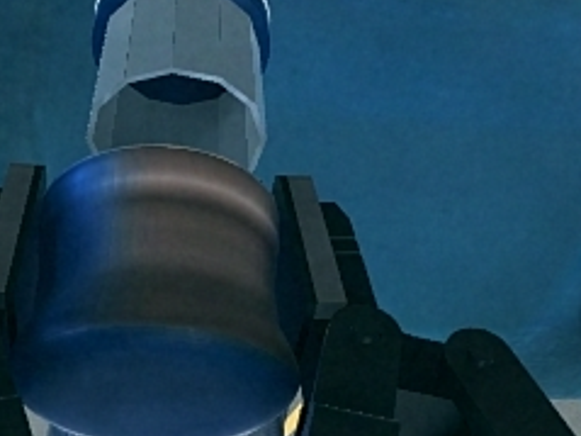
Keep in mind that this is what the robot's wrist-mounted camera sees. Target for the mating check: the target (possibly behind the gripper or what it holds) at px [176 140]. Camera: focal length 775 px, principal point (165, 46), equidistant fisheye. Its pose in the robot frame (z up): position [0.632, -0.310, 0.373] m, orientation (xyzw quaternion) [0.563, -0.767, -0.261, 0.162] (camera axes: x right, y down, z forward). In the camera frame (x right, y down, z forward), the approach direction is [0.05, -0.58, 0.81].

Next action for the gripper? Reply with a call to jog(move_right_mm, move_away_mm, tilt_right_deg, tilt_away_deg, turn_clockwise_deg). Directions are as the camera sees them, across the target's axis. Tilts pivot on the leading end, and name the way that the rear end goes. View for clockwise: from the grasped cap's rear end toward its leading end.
jog(2.4, 2.5, -1, -4, 0)

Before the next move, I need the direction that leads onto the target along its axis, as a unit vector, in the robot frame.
[0.00, 0.00, -1.00]

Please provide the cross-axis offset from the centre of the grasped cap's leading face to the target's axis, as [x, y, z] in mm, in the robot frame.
[-3.2, -1.4, 0.0]

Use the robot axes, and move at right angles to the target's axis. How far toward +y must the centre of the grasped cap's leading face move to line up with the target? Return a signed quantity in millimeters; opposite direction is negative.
-1.4

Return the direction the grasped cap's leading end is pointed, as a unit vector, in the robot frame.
[0.07, -0.01, -1.00]
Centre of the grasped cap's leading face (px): (159, 225)
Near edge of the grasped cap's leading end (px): (163, 144)
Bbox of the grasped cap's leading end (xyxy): [40, 144, 278, 288]
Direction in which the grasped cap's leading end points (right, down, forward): [0.03, -0.64, 0.77]
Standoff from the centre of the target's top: 27.7 mm
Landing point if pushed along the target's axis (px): (165, 131)
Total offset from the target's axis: 3.5 mm
